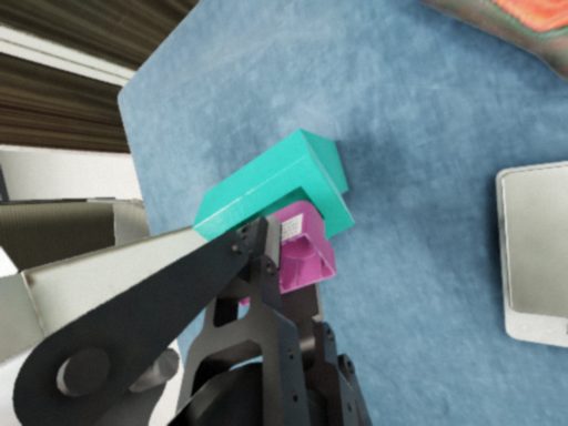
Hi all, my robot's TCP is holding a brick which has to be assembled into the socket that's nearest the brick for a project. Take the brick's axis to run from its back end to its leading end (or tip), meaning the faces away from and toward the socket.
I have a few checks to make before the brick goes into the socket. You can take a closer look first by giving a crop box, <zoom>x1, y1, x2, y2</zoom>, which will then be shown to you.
<zoom>200, 130, 400, 330</zoom>
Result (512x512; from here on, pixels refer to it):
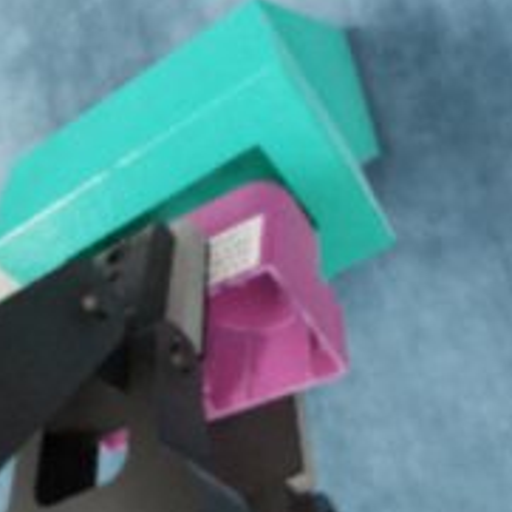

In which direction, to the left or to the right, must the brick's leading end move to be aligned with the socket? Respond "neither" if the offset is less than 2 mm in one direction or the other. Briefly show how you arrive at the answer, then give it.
Leading end at (201, 259), socket at (190, 245)
Gap along the axis ≈ 10.3 mm
Pushed straight in, it lands at (199, 234)
Its miss has a component of 10.2 px to the right
Scale that way ≈ 3.66 px/mm
Offset = 10.2 / 3.66 = 2.8 mm
So: Left

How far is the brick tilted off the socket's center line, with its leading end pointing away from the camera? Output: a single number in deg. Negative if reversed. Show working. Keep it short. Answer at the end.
Leading end at (201, 259)
10 mm back along its center line: (196, 284)
If it were straight, that would be at (204, 286)
The difference has a component of 1.8 px nearer to the camera
At about 3.0 px/mm, that's 1.8 / 3.0 = 0.6 mm
Its back end leans asin(0.6 / 10) = 3° that way, so its leading end points further from the camera
So: 3

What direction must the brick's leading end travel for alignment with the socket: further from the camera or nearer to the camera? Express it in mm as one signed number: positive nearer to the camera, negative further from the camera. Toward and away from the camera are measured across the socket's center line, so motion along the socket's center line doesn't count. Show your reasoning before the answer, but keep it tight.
Leading end at (201, 259), socket at (190, 245)
Gap along the axis ≈ 10.3 mm
Pushed straight in, it lands at (199, 234)
Its miss has a component of 9.6 px nearer to the camera
Scale that way ≈ 2.85 px/mm
Offset = 9.6 / 2.85 = 3.4 mm
So: -3.4

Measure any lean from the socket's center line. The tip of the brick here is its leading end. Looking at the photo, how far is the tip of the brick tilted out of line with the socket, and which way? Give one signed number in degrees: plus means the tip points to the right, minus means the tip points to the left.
10°

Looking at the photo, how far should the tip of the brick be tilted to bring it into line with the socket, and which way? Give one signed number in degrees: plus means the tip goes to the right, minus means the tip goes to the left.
-10°

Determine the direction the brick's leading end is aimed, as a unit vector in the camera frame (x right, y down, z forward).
[0.11, -0.55, 0.83]

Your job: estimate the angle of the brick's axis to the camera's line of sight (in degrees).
39°
